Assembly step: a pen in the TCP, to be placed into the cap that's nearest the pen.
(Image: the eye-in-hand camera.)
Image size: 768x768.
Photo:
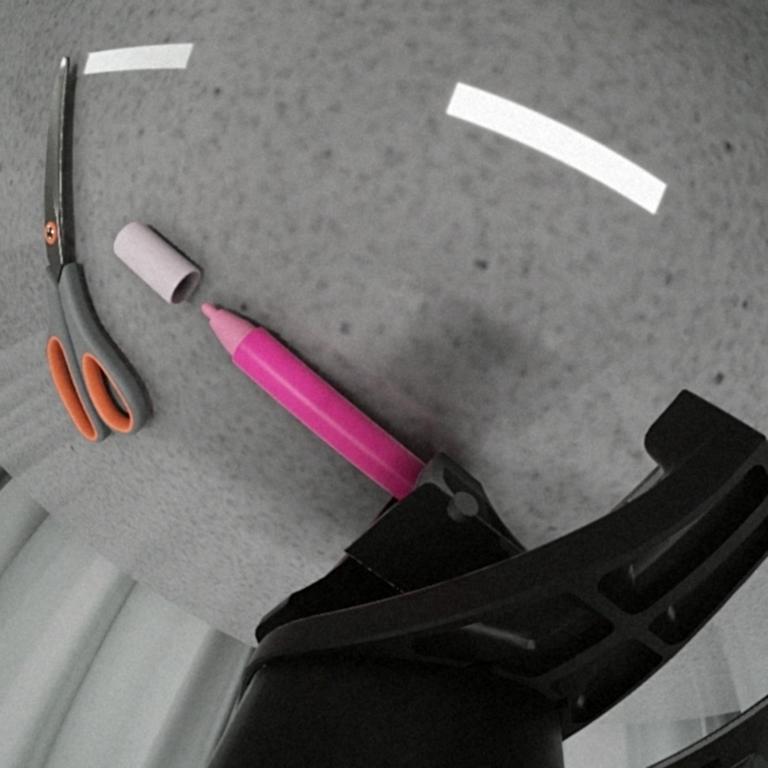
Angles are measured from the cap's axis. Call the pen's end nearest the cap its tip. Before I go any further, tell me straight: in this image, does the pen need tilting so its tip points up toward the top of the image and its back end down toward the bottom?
No

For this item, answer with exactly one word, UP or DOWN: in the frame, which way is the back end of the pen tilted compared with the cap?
DOWN

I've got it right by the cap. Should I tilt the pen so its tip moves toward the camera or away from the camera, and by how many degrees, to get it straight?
Tip toward the camera, 4°

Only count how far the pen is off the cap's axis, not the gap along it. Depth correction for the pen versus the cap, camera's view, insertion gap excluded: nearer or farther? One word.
nearer
